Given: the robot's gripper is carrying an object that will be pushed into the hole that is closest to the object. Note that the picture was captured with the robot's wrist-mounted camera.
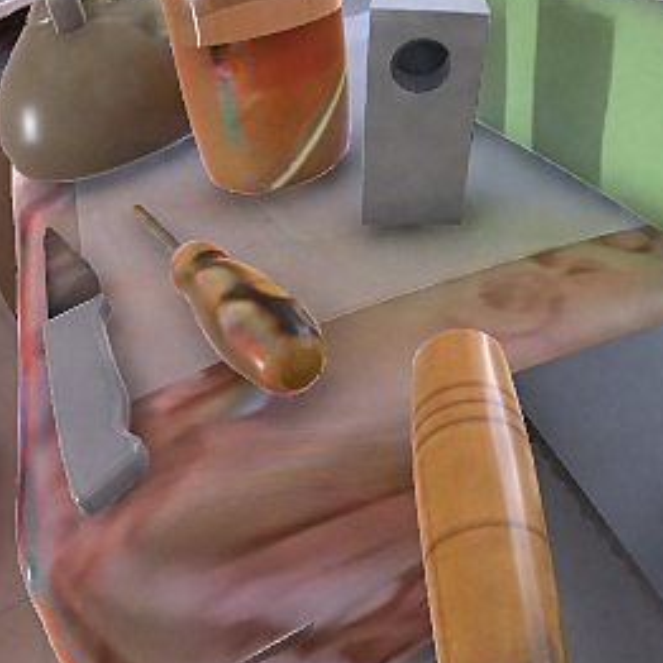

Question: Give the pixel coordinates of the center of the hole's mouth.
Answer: (421, 66)

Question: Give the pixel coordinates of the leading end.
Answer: (458, 364)

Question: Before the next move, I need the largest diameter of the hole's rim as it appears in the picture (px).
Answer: 63

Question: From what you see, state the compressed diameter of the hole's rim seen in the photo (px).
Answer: 54

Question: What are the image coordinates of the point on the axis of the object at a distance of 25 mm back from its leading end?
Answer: (470, 446)

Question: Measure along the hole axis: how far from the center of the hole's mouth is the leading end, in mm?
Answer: Unclear at this size: roughly 141 to 171 mm. A closer look would help.

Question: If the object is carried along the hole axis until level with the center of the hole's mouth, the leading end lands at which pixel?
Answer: (426, 97)

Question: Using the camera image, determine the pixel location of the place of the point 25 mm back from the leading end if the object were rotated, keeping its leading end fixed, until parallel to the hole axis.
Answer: (470, 449)

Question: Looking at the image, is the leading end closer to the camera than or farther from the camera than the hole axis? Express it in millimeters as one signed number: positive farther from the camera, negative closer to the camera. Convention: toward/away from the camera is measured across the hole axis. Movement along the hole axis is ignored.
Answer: 14

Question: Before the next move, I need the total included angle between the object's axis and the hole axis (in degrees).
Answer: 2
